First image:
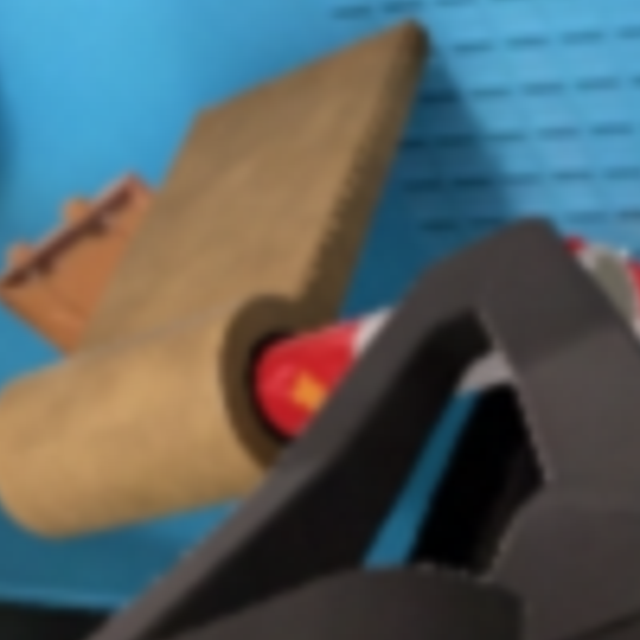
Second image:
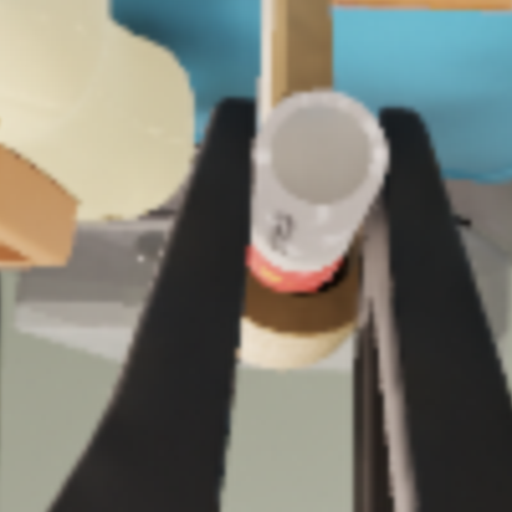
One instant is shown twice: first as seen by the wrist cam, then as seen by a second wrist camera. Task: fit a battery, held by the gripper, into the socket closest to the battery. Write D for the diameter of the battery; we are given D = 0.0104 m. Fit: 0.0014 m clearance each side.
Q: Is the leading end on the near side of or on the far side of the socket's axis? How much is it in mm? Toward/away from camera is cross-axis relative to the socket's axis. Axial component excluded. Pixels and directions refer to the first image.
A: 1.7 mm to the near side
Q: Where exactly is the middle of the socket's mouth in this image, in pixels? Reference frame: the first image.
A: [287, 388]
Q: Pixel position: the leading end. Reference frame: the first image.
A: [280, 392]
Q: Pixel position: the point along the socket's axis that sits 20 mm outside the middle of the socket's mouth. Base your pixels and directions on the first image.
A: [427, 349]
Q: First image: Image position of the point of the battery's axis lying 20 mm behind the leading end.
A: [419, 352]
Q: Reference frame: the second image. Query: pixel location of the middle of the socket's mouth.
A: [302, 232]
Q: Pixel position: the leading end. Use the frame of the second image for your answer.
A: [293, 244]
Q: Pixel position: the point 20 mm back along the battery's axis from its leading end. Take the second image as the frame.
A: [303, 209]
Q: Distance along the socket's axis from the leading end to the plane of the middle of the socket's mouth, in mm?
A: 0.2 mm
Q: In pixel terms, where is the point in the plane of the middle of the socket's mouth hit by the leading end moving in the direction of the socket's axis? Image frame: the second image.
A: [293, 244]
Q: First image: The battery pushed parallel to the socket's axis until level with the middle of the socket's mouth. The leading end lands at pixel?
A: [278, 393]
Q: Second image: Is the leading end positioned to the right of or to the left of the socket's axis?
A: Left
